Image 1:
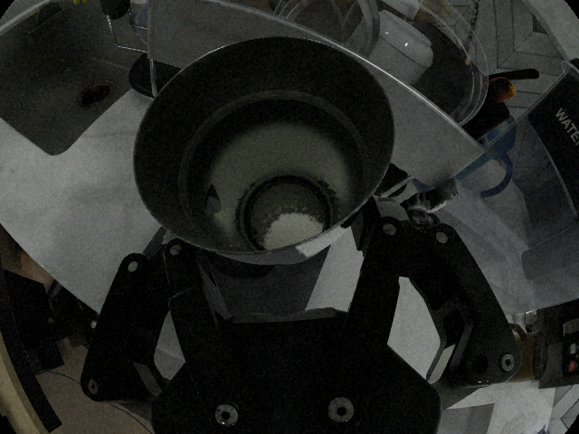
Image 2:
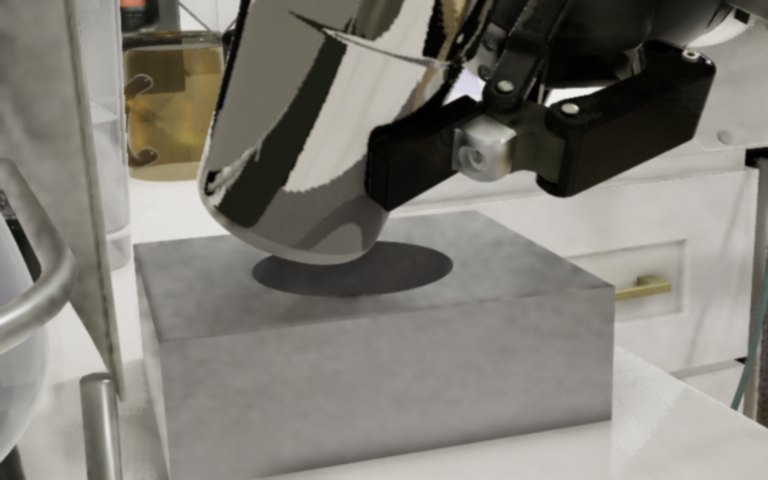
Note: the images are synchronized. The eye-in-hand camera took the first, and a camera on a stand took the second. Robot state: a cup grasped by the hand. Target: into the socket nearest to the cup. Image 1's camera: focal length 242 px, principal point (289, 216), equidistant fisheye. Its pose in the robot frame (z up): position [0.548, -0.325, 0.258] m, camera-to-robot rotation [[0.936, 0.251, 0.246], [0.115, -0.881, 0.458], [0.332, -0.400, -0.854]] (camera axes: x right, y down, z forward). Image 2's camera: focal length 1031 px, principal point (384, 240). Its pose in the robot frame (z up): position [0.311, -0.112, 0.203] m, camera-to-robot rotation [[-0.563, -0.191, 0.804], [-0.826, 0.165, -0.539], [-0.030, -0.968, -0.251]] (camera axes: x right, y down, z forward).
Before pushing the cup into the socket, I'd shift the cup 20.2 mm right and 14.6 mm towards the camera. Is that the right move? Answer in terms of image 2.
Not yet. Swing the cup's back end 21.7° left and 14.0° away from the camera, pivoting on its leading end. Then make that move, and guide it straight in.
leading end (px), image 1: (287, 217)
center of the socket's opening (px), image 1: (244, 230)
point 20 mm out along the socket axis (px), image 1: (250, 218)
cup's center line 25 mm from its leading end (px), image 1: (282, 204)
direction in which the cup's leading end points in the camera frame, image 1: [0.08, 0.27, 0.96]
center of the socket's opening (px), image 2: (352, 266)
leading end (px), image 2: (283, 219)
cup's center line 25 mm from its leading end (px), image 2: (310, 148)
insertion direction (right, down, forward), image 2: [0.03, 0.97, 0.25]
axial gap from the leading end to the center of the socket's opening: 11.8 mm
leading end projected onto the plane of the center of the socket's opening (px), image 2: (285, 256)
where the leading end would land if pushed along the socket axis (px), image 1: (281, 225)
